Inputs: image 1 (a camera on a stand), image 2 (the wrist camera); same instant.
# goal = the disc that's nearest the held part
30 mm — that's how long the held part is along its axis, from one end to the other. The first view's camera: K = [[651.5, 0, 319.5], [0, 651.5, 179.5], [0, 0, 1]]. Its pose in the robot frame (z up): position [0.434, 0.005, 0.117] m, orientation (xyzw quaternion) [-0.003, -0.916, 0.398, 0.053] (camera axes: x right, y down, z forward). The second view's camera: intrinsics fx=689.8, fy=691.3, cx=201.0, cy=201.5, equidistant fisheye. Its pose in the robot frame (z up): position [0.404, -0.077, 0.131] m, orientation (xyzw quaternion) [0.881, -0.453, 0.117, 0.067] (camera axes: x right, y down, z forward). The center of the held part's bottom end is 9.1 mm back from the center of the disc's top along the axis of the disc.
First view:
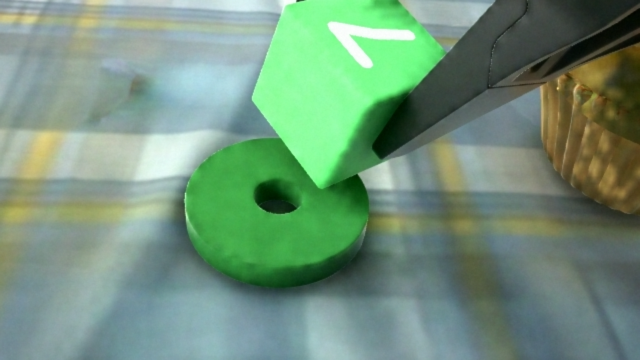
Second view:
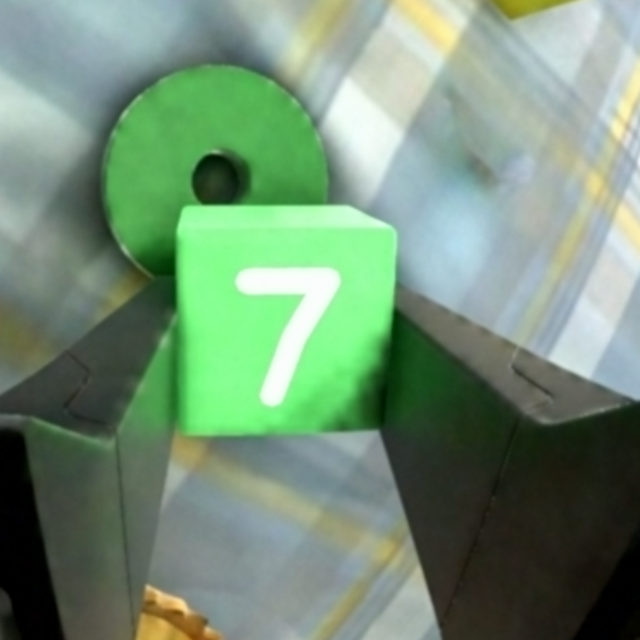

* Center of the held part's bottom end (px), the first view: (330, 126)
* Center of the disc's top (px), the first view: (278, 194)
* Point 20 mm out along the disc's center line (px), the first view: (283, 129)
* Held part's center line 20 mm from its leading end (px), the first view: (359, 70)
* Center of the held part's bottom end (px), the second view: (266, 289)
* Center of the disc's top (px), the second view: (222, 181)
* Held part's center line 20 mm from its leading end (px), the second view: (278, 318)
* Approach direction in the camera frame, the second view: [-0.27, -0.01, 0.96]
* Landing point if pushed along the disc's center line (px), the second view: (249, 282)
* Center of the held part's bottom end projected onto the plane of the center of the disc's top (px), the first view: (326, 154)
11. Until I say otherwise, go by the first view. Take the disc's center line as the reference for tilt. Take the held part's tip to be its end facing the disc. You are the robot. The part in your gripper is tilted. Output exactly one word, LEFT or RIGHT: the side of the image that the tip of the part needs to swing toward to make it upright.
RIGHT
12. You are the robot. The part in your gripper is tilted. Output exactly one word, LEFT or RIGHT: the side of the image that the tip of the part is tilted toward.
LEFT
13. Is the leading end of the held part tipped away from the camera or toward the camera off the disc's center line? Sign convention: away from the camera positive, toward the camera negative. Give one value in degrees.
8.6
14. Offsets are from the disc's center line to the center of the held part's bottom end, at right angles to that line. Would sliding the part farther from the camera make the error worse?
Yes
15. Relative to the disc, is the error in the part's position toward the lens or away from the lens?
Away from the lens
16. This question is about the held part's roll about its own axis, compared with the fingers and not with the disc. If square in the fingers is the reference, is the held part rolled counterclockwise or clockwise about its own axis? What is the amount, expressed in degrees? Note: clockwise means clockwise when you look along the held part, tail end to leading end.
0.5 degrees counterclockwise
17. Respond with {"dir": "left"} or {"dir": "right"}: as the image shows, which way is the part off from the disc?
{"dir": "right"}
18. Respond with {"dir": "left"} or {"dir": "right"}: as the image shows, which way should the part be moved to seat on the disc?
{"dir": "left"}
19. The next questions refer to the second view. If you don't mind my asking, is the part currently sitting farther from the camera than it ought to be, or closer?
farther
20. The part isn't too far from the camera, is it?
Yes, it is.
